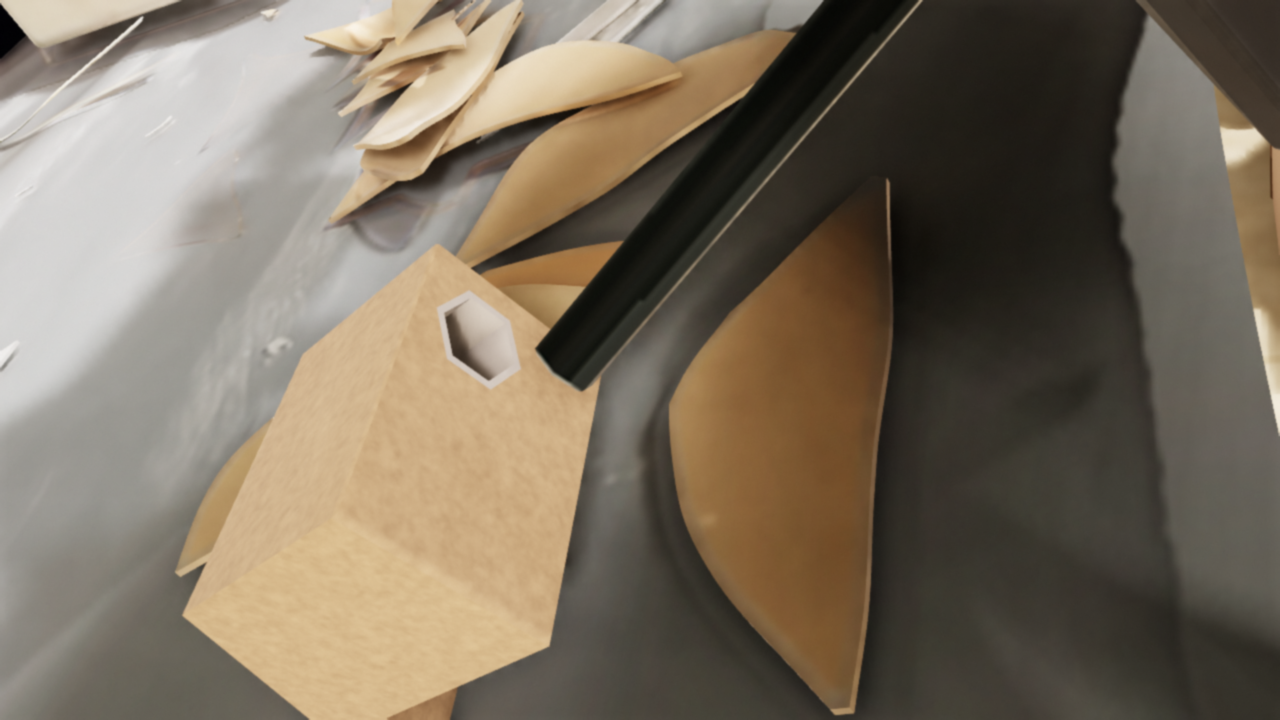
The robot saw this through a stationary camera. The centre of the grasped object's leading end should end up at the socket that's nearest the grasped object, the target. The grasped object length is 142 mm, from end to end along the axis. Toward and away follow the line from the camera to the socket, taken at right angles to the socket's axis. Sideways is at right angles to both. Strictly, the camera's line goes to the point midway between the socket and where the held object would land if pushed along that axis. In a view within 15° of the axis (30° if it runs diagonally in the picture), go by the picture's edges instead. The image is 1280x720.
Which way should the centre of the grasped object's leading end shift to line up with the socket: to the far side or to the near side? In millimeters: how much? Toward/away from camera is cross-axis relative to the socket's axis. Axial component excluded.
4.7 mm to the far side

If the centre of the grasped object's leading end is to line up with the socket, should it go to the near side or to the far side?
Far side

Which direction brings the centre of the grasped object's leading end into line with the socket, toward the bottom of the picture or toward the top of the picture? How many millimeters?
9.2 mm up

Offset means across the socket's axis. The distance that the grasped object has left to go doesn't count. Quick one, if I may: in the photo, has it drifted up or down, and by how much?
Down, 9.2 mm

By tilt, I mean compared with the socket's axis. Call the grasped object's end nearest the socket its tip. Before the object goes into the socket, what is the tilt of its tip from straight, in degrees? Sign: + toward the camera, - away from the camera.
+19.9°

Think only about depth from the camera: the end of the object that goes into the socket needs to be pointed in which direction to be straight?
Away from the camera
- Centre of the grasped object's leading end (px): [560, 370]
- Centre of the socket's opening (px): [479, 338]
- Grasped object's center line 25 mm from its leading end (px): [691, 216]
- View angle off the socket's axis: 49.5°
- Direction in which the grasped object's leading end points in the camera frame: [-0.63, 0.73, 0.26]
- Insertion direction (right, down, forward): [-0.70, 0.44, 0.56]
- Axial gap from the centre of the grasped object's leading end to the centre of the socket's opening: 11.8 mm
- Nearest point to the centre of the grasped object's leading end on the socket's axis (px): [537, 297]
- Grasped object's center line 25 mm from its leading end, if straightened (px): [710, 273]
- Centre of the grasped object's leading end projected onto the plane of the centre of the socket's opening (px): [500, 410]
